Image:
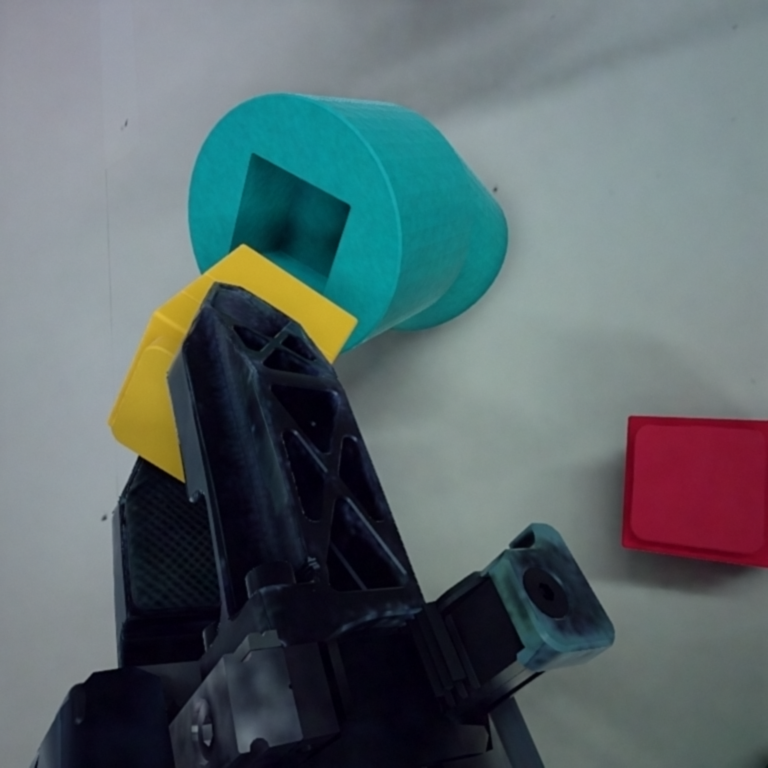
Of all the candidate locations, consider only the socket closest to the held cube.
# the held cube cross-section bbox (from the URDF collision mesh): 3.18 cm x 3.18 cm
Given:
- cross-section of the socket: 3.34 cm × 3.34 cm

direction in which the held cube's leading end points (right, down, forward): [0.22, -0.50, 0.84]
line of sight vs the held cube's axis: 35 degrees

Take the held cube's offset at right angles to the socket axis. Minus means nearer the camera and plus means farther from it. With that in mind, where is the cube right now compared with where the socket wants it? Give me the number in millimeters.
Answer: -6.3 mm

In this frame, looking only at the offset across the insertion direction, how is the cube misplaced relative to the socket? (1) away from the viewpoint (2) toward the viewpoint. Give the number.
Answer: 2

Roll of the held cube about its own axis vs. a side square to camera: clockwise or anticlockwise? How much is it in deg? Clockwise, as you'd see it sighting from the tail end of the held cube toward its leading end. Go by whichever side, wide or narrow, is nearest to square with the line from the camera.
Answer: anticlockwise, 9 degrees
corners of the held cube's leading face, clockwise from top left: (242, 242), (358, 320), (299, 408), (194, 341)
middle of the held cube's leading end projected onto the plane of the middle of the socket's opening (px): (327, 308)
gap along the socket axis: 0.0243 m

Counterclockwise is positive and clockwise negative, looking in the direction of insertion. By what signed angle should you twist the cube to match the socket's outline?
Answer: +13°
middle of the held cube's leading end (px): (272, 331)

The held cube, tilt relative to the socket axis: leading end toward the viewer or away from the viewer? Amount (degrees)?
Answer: away, 11 degrees
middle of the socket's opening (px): (284, 236)

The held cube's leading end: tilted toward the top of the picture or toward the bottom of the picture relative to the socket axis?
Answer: up

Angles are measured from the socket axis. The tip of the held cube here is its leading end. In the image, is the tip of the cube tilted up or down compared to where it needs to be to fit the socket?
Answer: up
